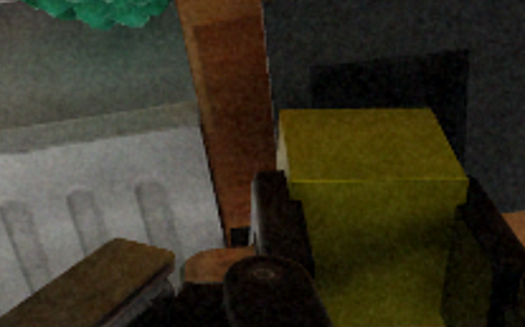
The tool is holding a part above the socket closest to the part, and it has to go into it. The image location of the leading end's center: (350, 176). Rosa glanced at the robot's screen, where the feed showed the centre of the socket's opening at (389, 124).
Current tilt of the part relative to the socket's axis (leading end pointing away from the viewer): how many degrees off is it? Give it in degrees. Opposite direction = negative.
9
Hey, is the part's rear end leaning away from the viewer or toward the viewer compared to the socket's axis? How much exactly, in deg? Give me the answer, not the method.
toward, 9 deg
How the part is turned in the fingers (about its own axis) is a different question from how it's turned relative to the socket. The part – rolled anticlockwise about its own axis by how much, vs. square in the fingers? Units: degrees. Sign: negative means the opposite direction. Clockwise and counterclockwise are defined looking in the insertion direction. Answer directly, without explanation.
2
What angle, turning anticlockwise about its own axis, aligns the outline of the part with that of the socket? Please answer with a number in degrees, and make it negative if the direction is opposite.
7
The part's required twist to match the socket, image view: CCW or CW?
CCW
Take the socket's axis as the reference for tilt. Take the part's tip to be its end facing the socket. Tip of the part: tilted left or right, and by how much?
Left by 2°
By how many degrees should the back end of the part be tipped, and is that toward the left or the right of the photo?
2°, toward the left.
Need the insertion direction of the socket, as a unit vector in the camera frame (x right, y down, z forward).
[-0.01, -0.58, 0.81]
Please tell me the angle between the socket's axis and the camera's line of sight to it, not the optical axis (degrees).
36 deg
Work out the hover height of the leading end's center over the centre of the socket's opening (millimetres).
14.3 mm
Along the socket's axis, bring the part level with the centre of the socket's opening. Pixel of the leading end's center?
(340, 135)
